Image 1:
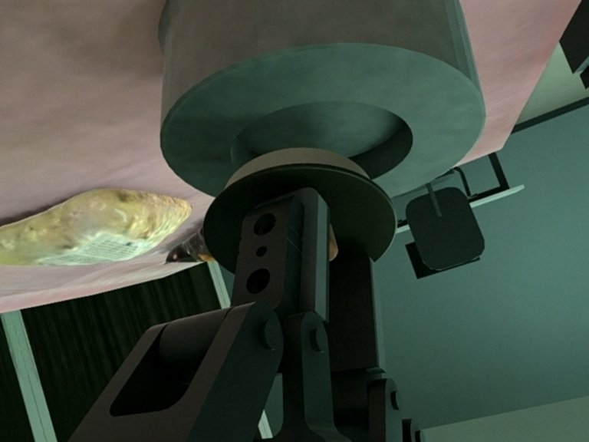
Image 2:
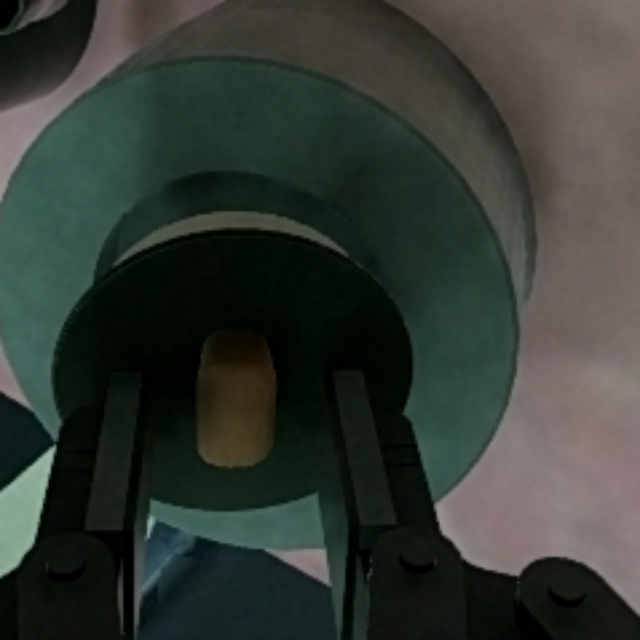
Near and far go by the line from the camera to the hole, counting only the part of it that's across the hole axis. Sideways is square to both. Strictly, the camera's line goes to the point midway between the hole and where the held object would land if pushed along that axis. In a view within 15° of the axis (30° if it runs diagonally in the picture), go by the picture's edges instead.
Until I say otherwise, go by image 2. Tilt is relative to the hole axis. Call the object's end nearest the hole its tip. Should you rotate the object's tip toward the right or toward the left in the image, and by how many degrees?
Toward the right, 19°
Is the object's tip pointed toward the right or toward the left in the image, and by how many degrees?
Toward the left, 19°
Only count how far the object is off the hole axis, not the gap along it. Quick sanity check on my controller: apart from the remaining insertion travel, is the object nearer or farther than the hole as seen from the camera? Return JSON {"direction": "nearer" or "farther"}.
{"direction": "nearer"}
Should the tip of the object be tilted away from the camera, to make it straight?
Yes
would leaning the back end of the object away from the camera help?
no
